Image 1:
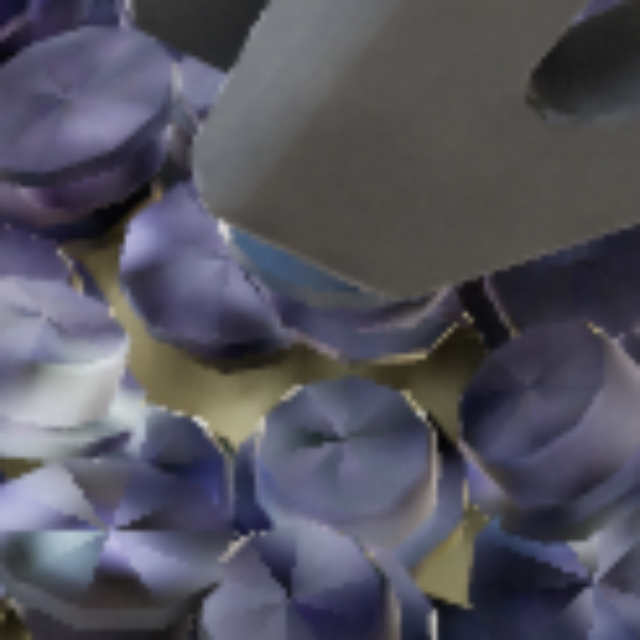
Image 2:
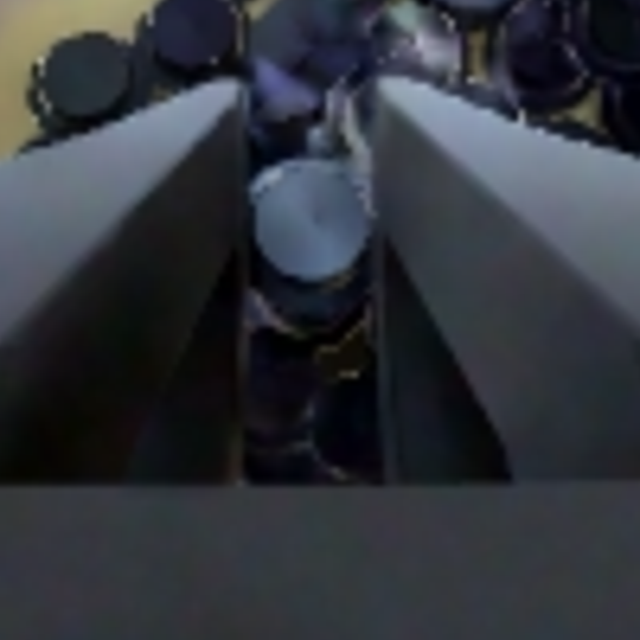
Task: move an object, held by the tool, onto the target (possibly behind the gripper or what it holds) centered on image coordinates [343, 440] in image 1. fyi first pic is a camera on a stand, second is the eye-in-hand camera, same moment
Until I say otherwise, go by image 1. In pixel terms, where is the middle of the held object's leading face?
(350, 208)
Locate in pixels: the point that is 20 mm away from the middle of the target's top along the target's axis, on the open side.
(318, 197)
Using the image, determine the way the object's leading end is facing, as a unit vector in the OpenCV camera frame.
[0.15, 0.70, 0.70]
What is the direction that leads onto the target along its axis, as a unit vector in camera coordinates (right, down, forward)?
[0.19, 0.69, 0.70]
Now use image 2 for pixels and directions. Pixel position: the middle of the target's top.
(306, 278)
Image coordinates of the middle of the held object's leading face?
(310, 238)
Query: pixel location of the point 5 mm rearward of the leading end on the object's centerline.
(311, 222)
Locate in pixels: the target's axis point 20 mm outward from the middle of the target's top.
(309, 214)
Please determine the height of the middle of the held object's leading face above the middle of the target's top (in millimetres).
18.4 mm
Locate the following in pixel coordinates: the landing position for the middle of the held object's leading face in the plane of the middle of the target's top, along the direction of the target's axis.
(307, 293)
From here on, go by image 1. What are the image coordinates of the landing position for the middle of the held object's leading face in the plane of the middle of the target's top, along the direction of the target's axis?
(371, 432)
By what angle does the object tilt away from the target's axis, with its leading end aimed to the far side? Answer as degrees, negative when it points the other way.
0
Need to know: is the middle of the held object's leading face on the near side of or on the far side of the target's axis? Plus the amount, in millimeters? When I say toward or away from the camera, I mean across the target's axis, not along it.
far side, 0.5 mm
